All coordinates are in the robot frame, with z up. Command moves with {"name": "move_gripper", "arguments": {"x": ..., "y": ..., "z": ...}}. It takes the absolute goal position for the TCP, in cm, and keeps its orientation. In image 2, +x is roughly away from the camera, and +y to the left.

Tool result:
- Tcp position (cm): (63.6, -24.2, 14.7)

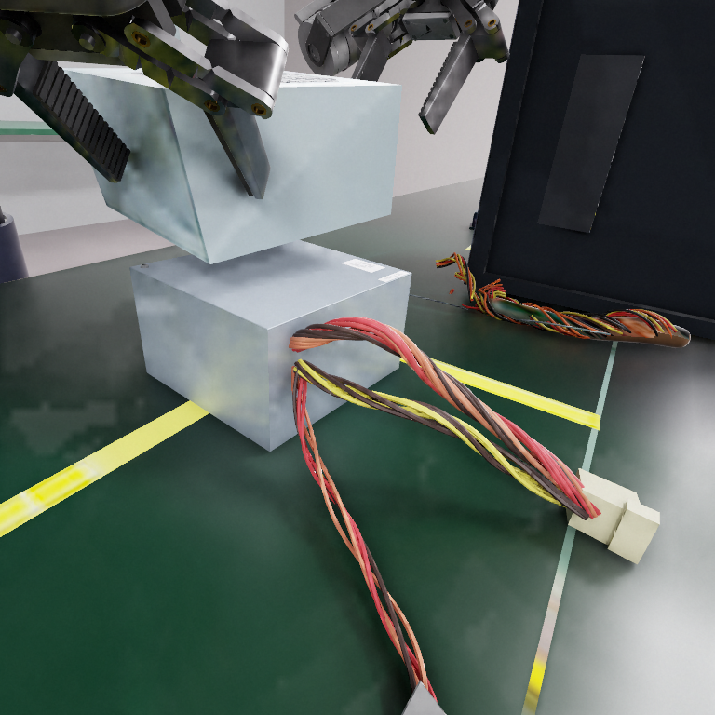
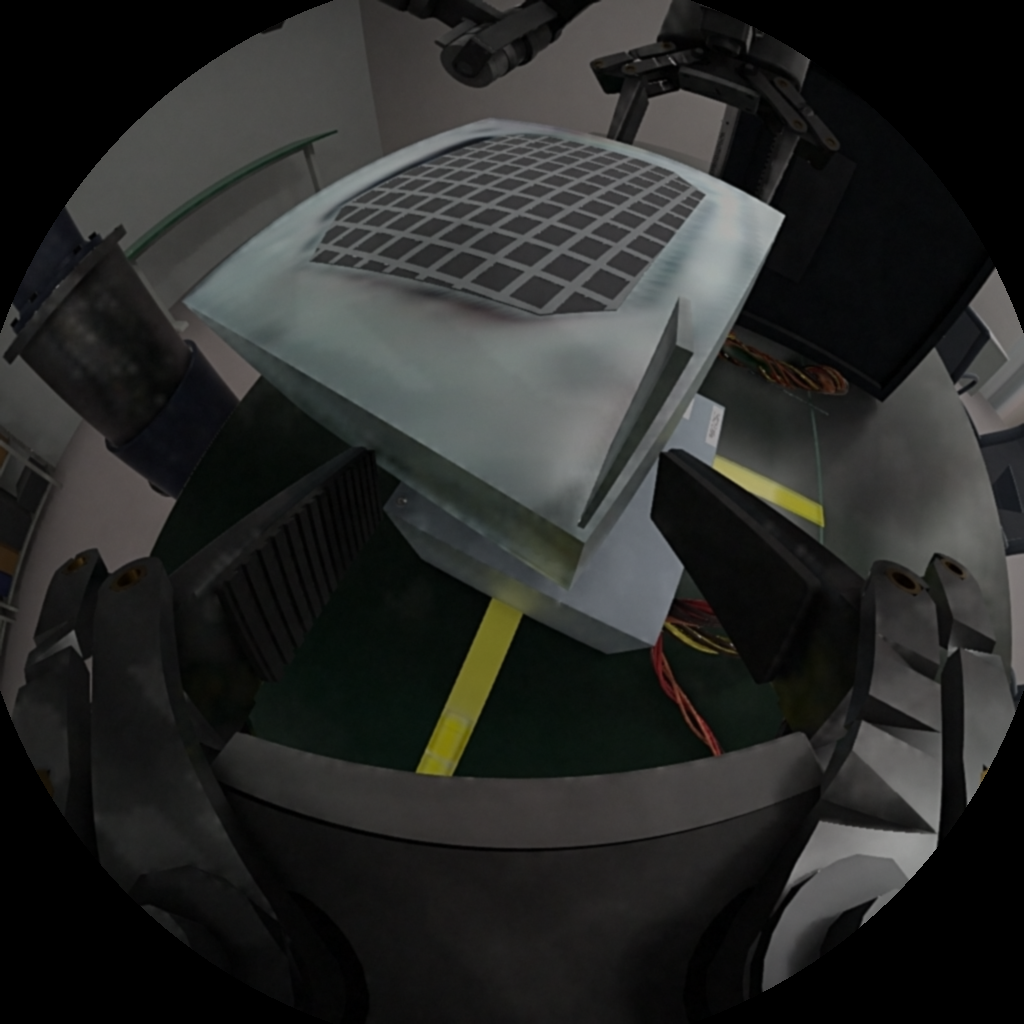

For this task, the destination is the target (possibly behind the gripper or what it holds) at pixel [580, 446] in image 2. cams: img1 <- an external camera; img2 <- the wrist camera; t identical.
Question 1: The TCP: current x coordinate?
63.6
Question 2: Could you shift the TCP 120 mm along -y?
{"name": "move_gripper", "arguments": {"x": 63.6, "y": -36.2, "z": 14.7}}
